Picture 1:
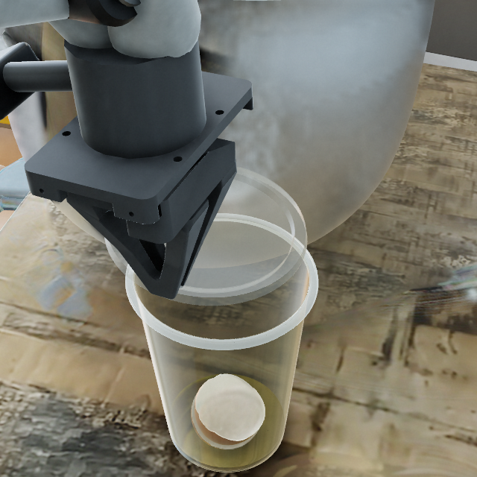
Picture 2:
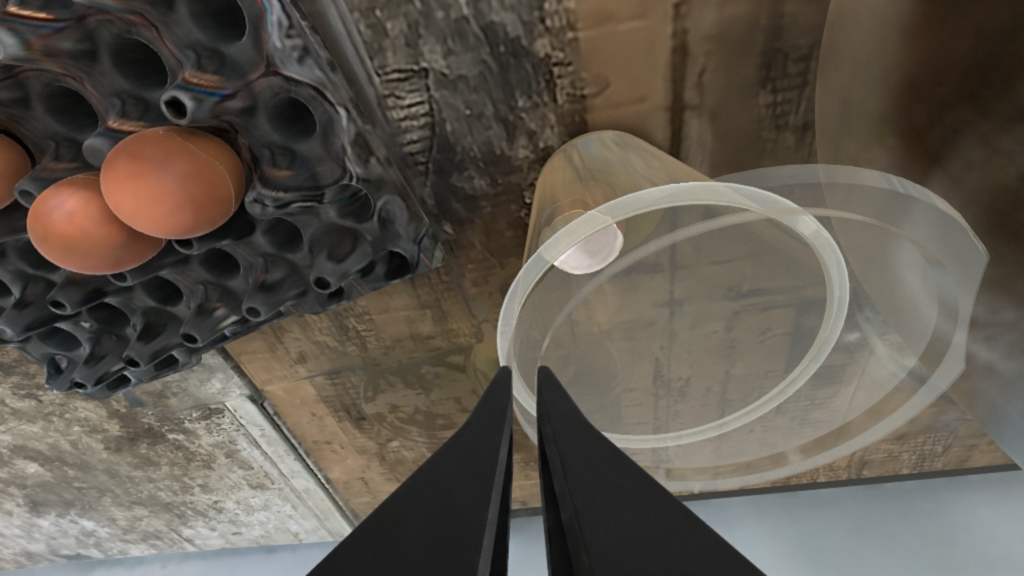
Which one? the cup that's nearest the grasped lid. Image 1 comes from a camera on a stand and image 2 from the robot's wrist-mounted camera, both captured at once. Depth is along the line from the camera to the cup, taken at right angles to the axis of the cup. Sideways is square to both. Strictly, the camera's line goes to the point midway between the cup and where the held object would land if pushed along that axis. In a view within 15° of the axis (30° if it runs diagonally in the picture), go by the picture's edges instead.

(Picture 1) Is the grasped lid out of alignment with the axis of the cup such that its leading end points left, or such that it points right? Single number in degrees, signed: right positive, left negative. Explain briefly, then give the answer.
Leading end at (206, 231)
10 mm back along its center line: (207, 217)
If it were straight, that would be at (206, 217)
The difference has a component of 1.0 px right
At about 1.82 px/mm, that's 1.0 / 1.82 = 0.5 mm
Its back end leans asin(0.5 / 10) = 3° that way, so its leading end points left
So: -3

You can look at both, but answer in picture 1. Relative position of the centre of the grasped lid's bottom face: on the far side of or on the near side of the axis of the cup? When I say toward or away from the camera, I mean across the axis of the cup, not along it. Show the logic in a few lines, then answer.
Picture 1: leading end at (206, 231), cup at (222, 273)
Picture 2: leading end at (720, 370), cup at (666, 347)
Let g be the gap along the axis, d the offset away from picture 1's camera, and s the offset to the right in picture 1
s ≈ -9.0 mm
In picture 1 it looks 23.5 mm out along the axis: 0.73 g + 0.69 d + 0.01 s = 23.5
In picture 2 it looks 10.6 mm across the axis (right is positive): 1.0 d = 10.6
Solving: g = 22.3 mm, d = 10.6 mm
So: far side

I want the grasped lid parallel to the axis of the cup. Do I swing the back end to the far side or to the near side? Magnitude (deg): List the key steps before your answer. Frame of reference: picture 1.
Leading end at (206, 231)
10 mm back along its center line: (207, 217)
If it were straight, that would be at (206, 217)
The difference has a component of 0.4 px to the near side
At about 1.17 px/mm, that's 0.4 / 1.17 = 0.3 mm
Its back end leans asin(0.3 / 10) = 2° that way, so its leading end points to the far side
So: far side, 2°

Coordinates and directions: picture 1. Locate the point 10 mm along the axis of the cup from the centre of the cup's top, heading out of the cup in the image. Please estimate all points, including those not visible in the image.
(222, 260)

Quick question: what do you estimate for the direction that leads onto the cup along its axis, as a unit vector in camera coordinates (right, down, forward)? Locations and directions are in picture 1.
[-0.02, 0.75, 0.66]

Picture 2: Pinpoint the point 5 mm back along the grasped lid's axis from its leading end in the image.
(728, 385)

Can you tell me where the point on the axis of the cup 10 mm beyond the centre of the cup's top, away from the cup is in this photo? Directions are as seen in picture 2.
(675, 370)

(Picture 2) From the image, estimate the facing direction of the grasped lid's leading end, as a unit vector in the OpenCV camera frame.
[0.01, -0.63, 0.78]

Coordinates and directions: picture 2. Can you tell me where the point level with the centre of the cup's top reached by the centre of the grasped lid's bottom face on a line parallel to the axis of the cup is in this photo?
(692, 316)

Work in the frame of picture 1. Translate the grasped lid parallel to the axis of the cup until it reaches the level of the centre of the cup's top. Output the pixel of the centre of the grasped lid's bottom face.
(206, 260)

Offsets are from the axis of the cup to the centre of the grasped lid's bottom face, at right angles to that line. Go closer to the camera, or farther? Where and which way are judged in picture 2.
Farther.

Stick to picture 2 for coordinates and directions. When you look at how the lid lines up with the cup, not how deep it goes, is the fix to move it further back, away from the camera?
Yes

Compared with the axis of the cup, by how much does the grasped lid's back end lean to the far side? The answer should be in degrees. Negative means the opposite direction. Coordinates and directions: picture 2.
3

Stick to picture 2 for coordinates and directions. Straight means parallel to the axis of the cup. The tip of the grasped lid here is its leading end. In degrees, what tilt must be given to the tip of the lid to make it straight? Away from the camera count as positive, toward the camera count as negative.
+3°
